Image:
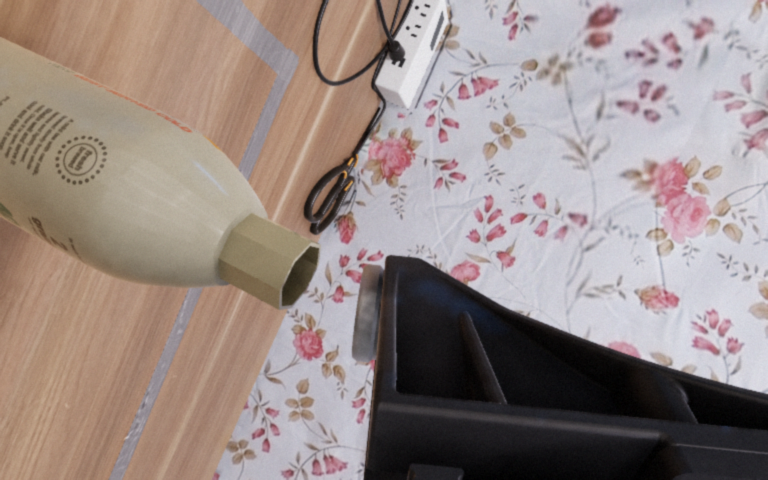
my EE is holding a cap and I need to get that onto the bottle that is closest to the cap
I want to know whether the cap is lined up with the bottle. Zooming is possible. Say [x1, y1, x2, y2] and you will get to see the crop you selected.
[240, 200, 440, 400]
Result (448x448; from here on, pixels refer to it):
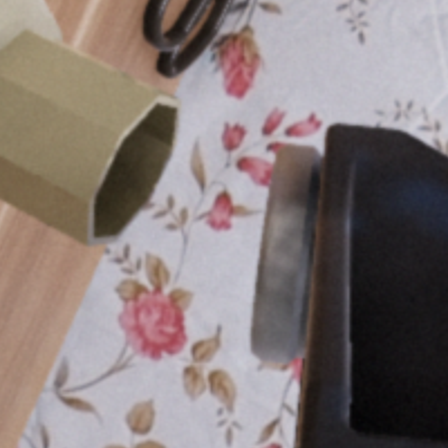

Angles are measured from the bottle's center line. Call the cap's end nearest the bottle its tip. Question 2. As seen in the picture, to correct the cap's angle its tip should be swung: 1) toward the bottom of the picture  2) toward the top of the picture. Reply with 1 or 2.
2

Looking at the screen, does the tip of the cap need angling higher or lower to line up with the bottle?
Higher

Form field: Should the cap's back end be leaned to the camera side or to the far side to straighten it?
The back end should be leaned 8° to the camera side.

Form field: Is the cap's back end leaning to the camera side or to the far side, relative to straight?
The back end leans 8° to the far side.
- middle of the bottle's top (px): (136, 171)
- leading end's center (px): (265, 249)
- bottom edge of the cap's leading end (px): (250, 358)
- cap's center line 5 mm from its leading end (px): (297, 253)

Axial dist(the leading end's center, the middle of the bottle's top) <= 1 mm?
no
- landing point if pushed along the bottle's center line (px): (131, 180)
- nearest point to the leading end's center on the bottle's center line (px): (269, 239)
